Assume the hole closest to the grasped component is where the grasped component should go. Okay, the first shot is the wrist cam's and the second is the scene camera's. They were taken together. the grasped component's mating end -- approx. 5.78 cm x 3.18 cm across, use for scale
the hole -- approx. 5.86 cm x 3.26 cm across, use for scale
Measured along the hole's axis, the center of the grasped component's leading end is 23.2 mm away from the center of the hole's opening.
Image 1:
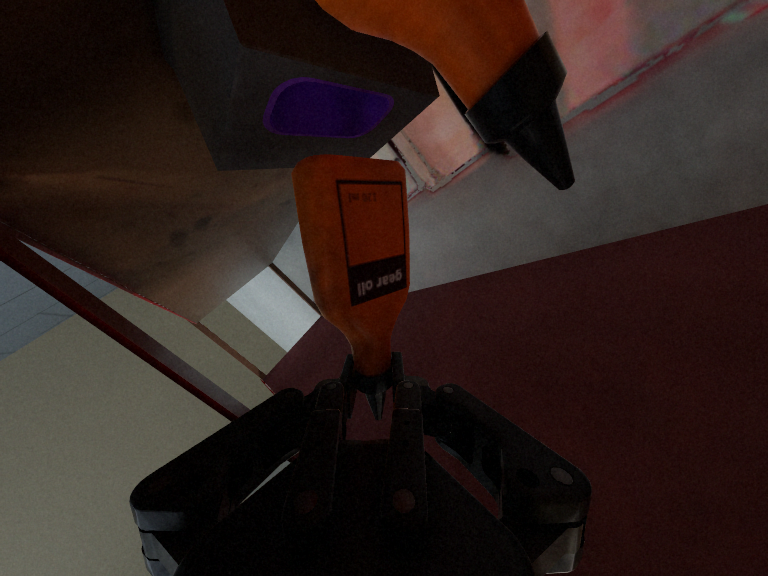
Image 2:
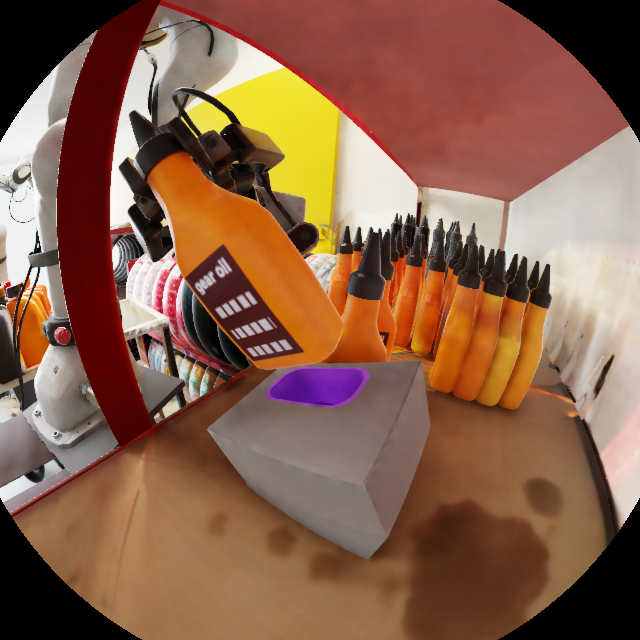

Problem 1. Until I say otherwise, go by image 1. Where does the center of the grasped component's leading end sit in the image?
(351, 163)
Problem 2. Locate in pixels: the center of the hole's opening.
(334, 114)
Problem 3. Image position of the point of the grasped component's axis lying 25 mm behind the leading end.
(357, 216)
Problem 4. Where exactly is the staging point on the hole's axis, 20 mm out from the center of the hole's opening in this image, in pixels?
(348, 157)
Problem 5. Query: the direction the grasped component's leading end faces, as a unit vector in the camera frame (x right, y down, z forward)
[-0.08, -0.95, -0.30]
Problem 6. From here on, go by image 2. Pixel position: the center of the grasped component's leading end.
(300, 349)
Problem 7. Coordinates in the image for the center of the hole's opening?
(313, 384)
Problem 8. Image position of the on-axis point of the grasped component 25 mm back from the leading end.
(272, 314)
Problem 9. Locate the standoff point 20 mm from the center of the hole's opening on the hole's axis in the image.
(301, 354)
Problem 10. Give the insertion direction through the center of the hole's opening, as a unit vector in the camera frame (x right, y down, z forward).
[0.32, 0.91, 0.27]
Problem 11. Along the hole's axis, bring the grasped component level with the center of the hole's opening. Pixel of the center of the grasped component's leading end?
(314, 384)
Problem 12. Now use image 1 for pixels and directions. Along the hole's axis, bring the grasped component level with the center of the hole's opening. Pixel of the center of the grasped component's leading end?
(334, 114)
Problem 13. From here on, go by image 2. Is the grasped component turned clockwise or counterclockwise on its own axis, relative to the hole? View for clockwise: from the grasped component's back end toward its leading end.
Counterclockwise
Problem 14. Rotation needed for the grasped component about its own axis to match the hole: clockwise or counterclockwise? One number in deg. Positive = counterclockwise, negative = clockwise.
-3
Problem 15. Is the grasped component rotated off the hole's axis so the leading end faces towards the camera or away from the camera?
Away
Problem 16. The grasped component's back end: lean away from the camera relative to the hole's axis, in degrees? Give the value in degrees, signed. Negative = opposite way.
-7
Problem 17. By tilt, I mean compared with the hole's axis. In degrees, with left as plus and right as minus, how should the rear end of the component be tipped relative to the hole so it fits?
-15°
